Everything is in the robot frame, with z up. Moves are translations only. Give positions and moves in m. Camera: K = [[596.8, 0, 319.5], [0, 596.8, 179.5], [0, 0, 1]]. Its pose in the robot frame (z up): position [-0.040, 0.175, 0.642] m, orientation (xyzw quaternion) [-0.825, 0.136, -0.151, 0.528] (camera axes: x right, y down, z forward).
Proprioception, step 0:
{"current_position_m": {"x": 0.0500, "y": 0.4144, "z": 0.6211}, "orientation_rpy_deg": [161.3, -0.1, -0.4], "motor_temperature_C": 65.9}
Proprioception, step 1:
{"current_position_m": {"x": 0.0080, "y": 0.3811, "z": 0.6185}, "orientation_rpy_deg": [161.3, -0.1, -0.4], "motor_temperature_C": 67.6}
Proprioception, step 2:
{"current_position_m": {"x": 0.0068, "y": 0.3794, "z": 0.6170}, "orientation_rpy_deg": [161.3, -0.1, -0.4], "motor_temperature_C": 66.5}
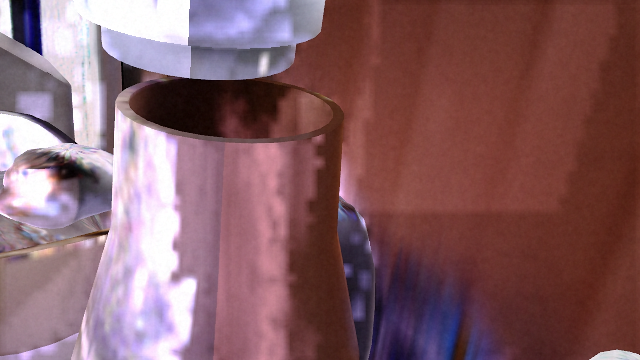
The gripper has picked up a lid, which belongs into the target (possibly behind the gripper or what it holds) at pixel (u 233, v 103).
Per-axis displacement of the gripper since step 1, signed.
{"x": -0.0012, "y": -0.0017, "z": -0.0015}
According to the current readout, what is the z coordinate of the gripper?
0.6170 m
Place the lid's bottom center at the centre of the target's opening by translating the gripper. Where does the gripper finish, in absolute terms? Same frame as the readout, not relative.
{"x": 0.0169, "y": 0.3705, "z": 0.5989}
